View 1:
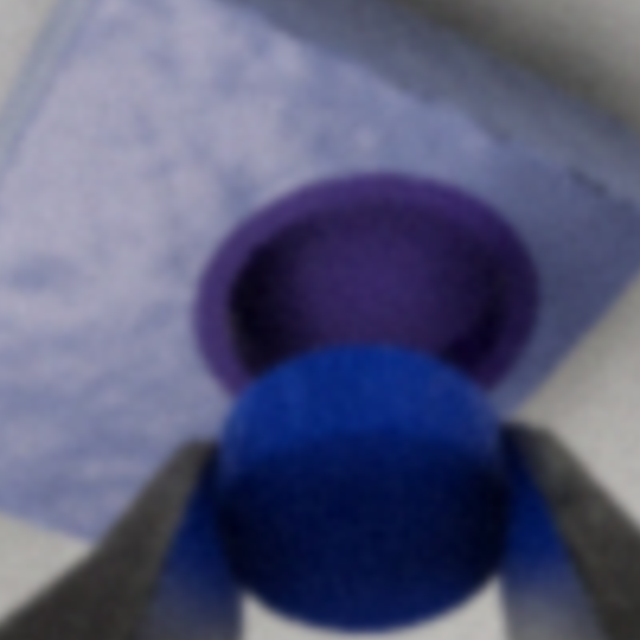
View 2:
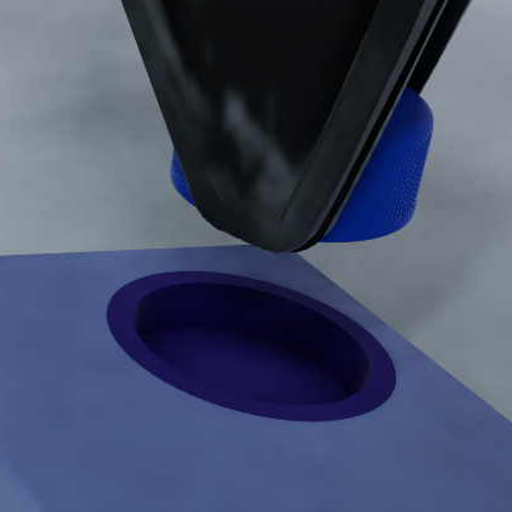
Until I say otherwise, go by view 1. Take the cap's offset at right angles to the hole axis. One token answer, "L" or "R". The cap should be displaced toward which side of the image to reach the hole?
R

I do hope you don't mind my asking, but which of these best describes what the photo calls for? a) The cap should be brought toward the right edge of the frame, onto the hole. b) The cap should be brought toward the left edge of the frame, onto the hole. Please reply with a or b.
a

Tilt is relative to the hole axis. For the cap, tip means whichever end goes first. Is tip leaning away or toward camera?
away

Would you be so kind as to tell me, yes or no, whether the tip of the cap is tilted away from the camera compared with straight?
Yes

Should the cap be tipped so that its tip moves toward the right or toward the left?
Its tip should move toward the left.
